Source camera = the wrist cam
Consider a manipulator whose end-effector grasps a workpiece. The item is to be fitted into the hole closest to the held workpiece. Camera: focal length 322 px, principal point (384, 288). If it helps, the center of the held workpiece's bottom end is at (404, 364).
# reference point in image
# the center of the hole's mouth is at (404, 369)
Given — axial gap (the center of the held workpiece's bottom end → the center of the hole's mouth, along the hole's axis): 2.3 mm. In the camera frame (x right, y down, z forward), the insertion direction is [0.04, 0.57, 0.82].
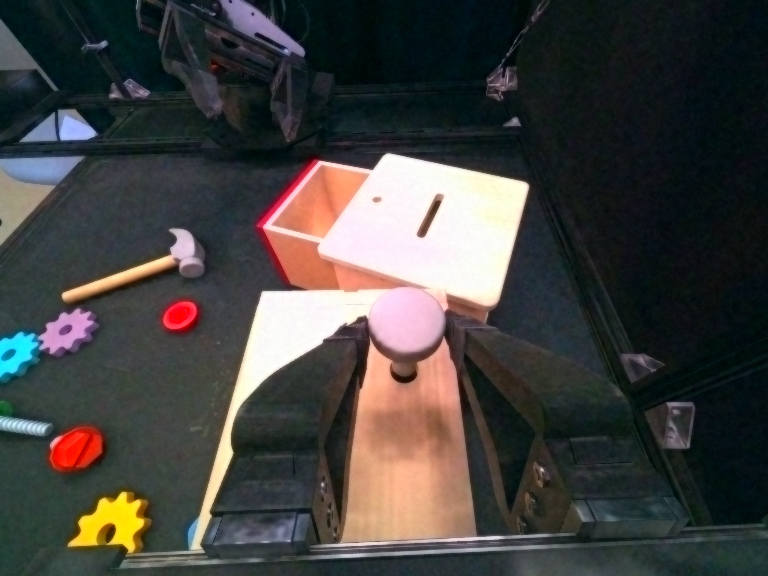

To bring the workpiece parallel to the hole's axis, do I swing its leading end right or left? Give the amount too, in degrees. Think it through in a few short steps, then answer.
Leading end at (404, 364)
50 mm back along its center line: (406, 323)
If it were straight, that would be at (405, 322)
The difference has a component of 1.4 px right
At about 2.26 px/mm, that's 1.4 / 2.26 = 0.6 mm
Its tail end leans asin(0.6 / 50) = 1° that way, so its leading end points left
Answer: right, 1 degree
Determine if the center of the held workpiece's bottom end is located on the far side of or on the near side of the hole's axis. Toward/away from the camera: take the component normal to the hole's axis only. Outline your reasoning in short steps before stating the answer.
Leading end at (404, 364), hole at (404, 369)
Gap along the axis ≈ 2.3 mm
Pushed straight in, it lands at (404, 366)
Its miss has a component of 2.8 px to the far side
Scale that way ≈ 1.67 px/mm
Offset = 2.8 / 1.67 = 1.7 mm
Answer: far side
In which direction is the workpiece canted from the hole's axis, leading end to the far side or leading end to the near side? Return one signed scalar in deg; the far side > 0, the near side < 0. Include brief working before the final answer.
If it were straight, the workpiece would be seen about 22° from end-on
It's seen about 21° from end-on
Its tail end leans 22 - 21 = 1° to the near side, so its leading end points to the far side
Answer: 1
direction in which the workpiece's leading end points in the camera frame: [0.03, 0.56, 0.82]
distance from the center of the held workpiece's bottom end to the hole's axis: 1.7 mm
